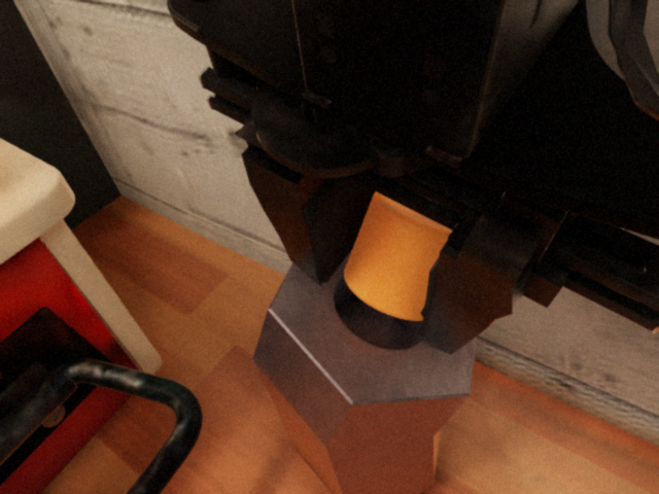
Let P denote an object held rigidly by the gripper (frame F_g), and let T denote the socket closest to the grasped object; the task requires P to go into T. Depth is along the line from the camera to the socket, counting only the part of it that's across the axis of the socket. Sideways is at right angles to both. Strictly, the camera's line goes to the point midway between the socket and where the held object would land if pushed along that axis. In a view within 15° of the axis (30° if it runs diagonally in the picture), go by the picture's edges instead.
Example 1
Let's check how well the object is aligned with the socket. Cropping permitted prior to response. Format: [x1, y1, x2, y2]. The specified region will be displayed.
[280, 150, 500, 370]
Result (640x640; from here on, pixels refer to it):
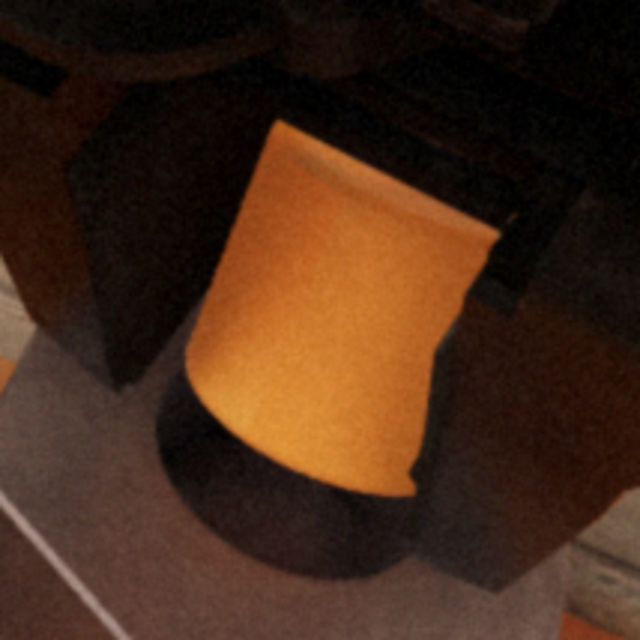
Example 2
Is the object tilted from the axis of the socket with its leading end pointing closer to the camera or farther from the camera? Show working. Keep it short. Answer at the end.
Leading end at (320, 413)
20 mm back along its center line: (402, 223)
If it were straight, that would be at (401, 262)
The difference has a component of 45.3 px farther from the camera
At about 7.12 px/mm, that's 45.3 / 7.12 = 6.4 mm
Its back end leans asin(6.4 / 20) = 19° that way, so its leading end points closer to the camera
Answer: closer
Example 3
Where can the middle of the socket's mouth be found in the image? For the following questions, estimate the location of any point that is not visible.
(296, 455)
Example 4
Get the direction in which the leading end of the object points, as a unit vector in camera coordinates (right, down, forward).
[-0.31, 0.86, 0.40]
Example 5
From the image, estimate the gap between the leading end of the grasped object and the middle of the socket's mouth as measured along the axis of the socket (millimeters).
6.1 mm
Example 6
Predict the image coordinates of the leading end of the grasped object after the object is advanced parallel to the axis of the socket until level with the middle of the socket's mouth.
(298, 453)
